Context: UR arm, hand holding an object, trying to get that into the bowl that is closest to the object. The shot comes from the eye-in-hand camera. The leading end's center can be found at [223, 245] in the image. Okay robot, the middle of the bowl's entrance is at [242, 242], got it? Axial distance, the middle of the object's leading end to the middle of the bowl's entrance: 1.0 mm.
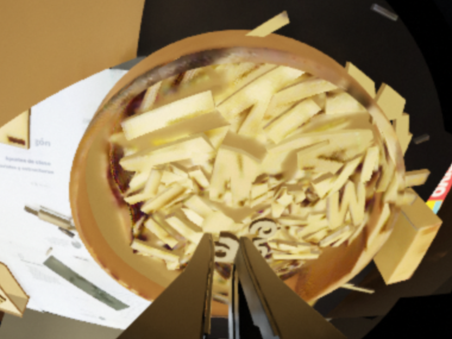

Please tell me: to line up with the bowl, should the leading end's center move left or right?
right

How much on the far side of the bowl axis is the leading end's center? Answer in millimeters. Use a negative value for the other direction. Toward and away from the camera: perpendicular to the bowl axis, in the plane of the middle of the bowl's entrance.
0.2

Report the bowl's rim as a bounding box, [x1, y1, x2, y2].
[77, 65, 397, 315]

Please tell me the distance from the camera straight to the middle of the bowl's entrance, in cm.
11.0 cm

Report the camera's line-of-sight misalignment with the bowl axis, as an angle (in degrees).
48°

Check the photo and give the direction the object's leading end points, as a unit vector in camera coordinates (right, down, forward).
[-0.02, -0.69, 0.72]

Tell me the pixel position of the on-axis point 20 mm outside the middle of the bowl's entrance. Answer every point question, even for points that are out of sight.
[246, 281]

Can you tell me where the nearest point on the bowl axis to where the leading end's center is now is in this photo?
[243, 244]

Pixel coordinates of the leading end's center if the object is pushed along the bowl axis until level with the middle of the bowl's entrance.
[223, 244]
